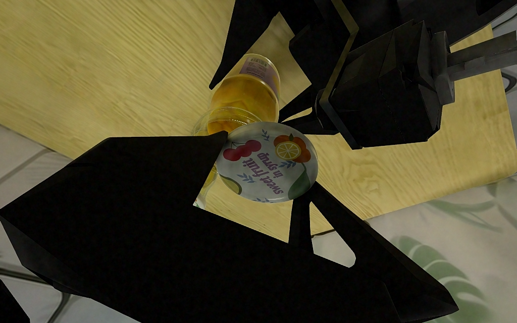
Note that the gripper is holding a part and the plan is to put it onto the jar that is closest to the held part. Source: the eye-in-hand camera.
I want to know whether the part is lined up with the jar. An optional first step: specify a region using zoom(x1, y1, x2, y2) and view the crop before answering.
zoom(140, 20, 400, 280)
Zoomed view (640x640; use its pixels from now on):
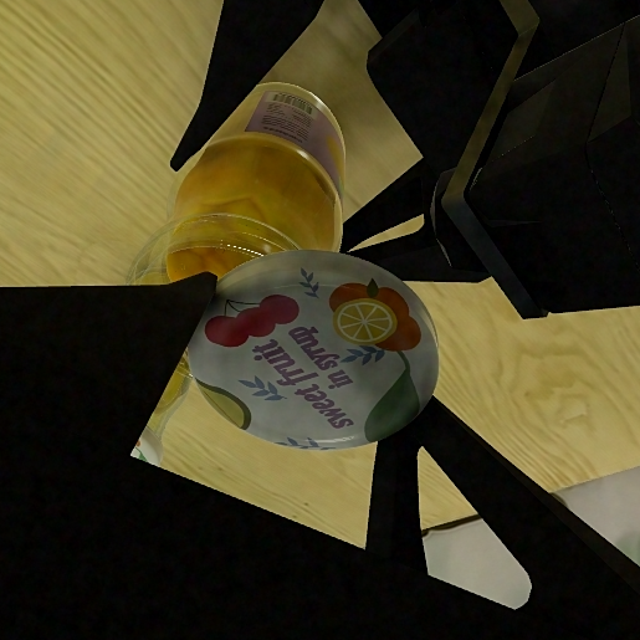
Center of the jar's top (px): [222, 326]
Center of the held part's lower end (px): [312, 354]
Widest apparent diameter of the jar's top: 203 px
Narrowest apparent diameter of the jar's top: 146 px
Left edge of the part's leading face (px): [193, 328]
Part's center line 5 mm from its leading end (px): [310, 368]
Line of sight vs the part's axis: 43°
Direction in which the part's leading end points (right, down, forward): [0.11, -0.67, 0.73]
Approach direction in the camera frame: [0.10, -0.69, 0.72]
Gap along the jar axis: 10.4 mm
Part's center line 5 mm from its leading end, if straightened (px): [310, 369]
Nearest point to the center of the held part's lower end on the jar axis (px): [213, 353]
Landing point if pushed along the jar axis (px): [315, 327]

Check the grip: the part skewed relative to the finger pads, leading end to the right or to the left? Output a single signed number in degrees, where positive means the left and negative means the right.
+1

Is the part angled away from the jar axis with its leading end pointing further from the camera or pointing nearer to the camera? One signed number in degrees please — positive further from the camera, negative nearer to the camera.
+1

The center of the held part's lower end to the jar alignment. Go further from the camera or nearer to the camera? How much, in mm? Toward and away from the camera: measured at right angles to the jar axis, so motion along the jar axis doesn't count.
Further, 6.8 mm
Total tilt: 1°
